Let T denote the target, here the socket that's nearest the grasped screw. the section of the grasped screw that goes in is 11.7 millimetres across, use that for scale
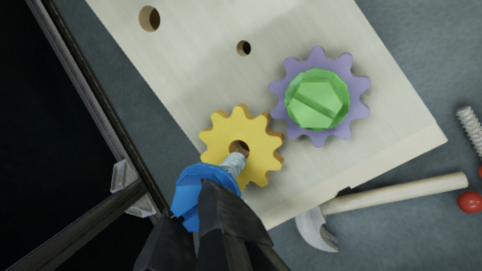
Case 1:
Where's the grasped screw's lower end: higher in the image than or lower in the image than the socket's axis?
lower

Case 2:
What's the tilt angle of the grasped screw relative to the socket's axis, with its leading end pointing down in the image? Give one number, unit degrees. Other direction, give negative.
-1

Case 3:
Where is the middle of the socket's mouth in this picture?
(238, 150)

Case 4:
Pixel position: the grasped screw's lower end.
(238, 160)

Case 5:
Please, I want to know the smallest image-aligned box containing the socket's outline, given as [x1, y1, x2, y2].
[228, 140, 249, 160]

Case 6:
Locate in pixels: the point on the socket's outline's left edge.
(228, 149)

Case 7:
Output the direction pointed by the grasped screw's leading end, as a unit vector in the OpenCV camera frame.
[0.31, -0.31, 0.90]

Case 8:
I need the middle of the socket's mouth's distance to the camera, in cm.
19.0 cm

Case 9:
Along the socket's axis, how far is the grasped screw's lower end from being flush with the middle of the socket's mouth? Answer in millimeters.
2.7 mm

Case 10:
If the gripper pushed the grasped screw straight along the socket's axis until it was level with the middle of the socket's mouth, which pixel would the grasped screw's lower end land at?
(240, 158)
